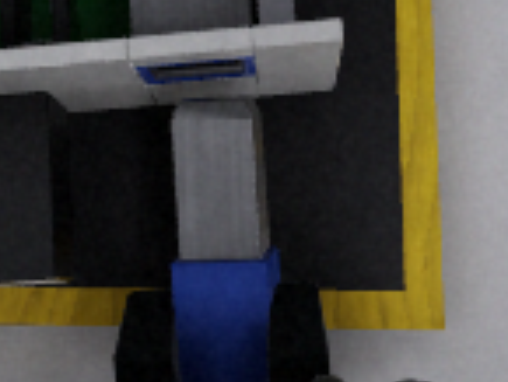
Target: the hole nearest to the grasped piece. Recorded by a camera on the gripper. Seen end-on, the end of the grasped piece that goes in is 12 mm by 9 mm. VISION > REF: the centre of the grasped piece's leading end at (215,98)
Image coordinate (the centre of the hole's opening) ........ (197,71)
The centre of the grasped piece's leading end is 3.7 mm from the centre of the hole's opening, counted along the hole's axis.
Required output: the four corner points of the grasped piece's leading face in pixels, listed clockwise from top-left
(172,101), (184,98), (256,94), (247,97)

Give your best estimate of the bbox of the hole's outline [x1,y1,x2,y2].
[147, 60, 244, 82]

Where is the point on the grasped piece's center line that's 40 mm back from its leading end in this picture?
(233,370)

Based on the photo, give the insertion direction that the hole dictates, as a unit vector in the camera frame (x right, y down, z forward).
[-0.07, -0.97, 0.24]

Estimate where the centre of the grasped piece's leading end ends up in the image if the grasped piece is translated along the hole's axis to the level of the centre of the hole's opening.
(213,73)

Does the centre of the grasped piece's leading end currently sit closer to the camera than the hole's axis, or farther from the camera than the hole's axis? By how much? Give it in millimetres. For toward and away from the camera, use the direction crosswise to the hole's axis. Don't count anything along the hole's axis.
Unclear from this view: somewhere between 3.0 mm closer and 8.0 mm farther. A closer look or another angle would help.

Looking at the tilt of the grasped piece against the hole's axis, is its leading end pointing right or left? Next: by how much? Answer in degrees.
Right, 1°

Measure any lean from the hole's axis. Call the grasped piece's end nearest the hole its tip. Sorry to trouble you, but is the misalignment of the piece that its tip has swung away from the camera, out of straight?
No

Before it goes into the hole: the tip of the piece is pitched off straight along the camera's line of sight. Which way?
Toward the lens

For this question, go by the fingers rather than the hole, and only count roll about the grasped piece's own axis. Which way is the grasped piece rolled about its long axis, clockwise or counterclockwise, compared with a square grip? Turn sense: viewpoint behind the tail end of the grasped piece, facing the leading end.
Counterclockwise

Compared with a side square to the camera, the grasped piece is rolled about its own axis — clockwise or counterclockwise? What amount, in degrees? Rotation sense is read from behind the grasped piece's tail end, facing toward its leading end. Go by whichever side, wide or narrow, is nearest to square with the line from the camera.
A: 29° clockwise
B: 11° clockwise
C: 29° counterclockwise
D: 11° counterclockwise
D

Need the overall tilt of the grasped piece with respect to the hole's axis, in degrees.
13°
